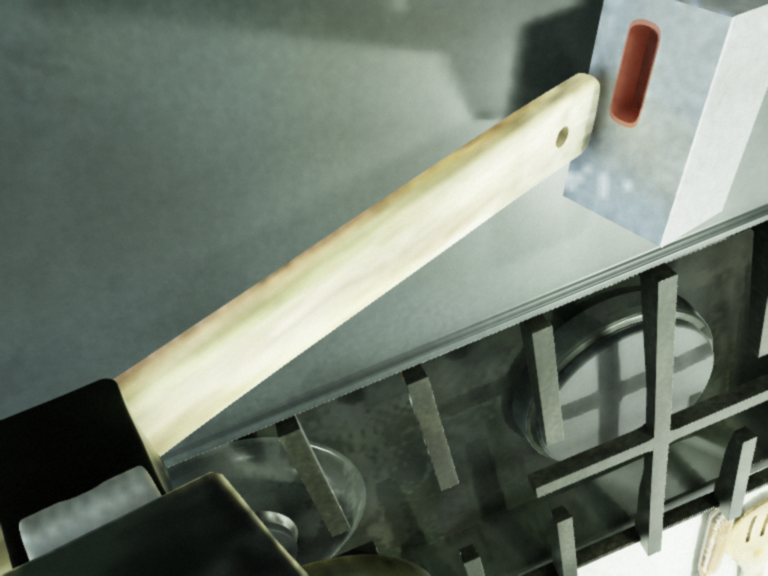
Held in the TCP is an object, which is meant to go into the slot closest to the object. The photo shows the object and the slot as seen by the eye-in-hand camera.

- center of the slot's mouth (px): (633, 75)
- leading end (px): (587, 109)
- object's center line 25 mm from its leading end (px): (543, 141)
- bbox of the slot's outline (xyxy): [612, 24, 657, 122]
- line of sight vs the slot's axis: 36°
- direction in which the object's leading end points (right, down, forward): [0.64, -0.49, 0.58]
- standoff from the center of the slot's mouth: 2 mm
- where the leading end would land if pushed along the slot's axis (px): (591, 107)
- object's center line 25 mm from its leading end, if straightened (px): (531, 131)

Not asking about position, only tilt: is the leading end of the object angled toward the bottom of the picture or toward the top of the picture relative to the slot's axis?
up

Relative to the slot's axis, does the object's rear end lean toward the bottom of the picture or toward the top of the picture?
down

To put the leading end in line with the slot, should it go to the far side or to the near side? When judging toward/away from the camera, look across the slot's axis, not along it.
near side

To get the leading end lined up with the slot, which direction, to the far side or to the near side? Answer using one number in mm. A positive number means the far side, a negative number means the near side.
-17

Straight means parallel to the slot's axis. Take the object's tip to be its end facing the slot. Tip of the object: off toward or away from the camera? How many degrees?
Away, 6°

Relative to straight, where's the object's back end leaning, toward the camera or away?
It's leaning toward the camera.

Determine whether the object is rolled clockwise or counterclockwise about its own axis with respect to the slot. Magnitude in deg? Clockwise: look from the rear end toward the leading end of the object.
clockwise, 1°
